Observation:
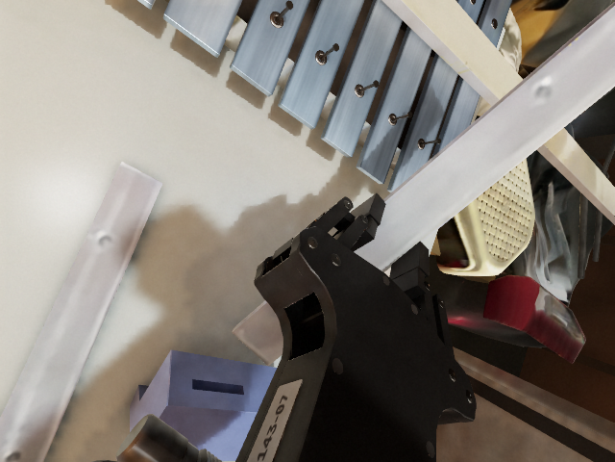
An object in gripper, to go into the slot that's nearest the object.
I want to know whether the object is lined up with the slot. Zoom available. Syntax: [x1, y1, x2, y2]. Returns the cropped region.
[130, 172, 420, 462]
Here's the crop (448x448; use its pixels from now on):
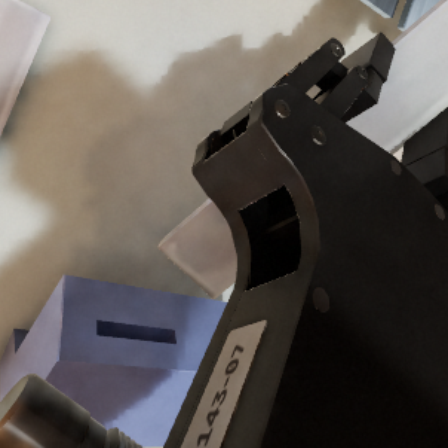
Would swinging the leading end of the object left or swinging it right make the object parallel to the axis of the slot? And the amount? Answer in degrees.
Right, 13°
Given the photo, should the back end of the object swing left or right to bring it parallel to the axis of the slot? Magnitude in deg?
Left, 13°
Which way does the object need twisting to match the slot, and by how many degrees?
Counterclockwise, 23°
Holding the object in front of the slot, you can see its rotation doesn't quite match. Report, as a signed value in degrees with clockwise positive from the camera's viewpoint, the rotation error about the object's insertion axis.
+23 degrees
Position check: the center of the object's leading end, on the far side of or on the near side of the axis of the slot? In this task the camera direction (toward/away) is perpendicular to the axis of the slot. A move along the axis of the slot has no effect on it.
Far side
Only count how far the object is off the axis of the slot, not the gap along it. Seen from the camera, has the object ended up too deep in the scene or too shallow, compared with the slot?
Too deep
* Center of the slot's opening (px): (138, 332)
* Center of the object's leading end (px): (186, 271)
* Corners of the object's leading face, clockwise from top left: (159, 242), (215, 291), (213, 300), (155, 250)
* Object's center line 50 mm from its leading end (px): (278, 195)
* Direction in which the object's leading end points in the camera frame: [-0.72, 0.65, 0.25]
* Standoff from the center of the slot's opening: 26 mm
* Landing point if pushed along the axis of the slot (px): (155, 314)
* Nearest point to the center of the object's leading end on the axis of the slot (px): (170, 287)
